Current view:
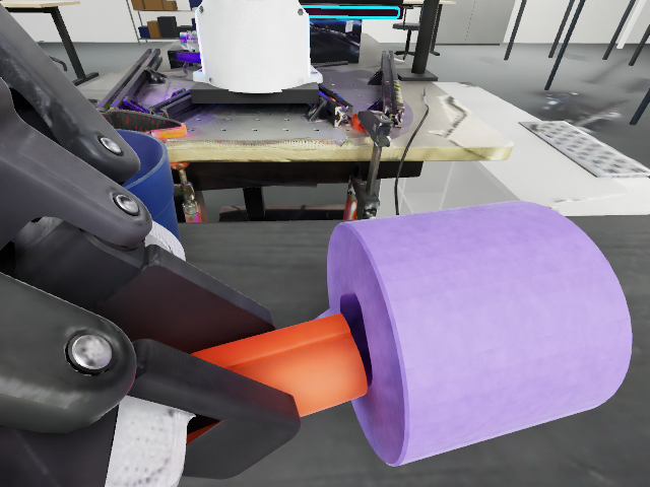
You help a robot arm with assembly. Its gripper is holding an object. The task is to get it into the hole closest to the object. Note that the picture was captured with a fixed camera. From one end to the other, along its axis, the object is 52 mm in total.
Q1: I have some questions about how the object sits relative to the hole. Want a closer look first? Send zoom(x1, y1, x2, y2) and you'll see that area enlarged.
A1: zoom(220, 290, 410, 480)
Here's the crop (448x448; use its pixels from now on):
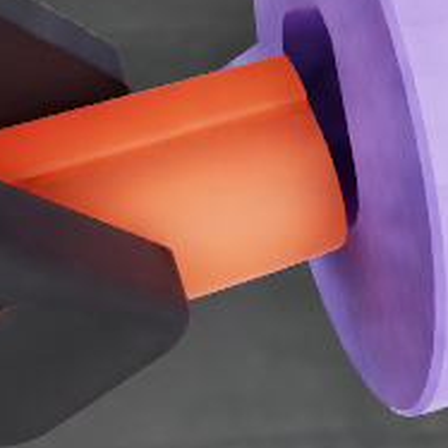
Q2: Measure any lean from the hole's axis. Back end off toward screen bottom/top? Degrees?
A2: Toward screen bottom, 4°
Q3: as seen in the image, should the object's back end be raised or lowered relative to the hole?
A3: it should be raised.
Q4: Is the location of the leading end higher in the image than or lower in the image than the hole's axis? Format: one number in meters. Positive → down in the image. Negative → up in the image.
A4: 0.003
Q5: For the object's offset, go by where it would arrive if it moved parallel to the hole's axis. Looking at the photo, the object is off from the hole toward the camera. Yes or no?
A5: No
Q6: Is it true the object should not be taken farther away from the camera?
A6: Yes
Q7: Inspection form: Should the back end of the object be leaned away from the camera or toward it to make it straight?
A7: The back end should be leaned 4° away from the camera.
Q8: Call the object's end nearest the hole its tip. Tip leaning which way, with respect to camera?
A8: Away from the camera.
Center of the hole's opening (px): (315, 104)
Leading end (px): (301, 140)
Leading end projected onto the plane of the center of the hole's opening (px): (315, 137)
